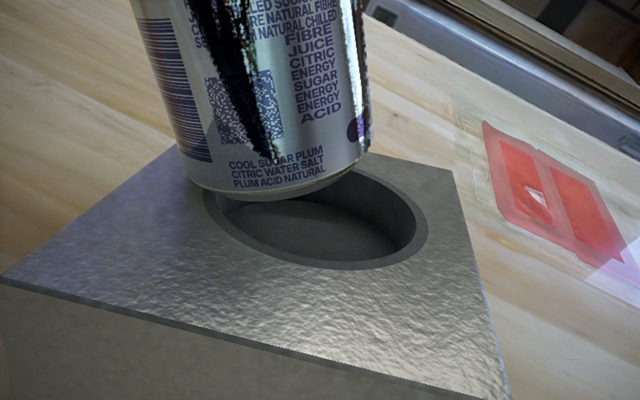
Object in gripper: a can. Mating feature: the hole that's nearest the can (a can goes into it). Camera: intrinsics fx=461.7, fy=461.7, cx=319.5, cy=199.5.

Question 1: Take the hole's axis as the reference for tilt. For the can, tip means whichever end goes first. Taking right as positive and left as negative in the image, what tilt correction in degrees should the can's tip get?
-18°
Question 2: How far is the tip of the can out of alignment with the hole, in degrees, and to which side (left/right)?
18 degrees, right
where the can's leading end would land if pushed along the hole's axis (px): (279, 183)
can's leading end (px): (283, 161)
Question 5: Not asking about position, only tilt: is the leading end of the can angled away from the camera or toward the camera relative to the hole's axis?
away
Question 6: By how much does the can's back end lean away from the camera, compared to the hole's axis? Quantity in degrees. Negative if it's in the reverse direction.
-4
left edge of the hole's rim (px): (218, 183)
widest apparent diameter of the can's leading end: 164 px
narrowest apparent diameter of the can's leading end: 70 px
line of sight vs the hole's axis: 63°
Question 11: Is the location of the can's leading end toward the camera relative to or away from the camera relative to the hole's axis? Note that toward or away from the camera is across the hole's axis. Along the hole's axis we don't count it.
away
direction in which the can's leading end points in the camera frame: [0.15, 0.85, 0.51]
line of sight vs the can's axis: 65°
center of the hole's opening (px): (318, 201)
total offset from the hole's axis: 14 mm
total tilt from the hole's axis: 19°
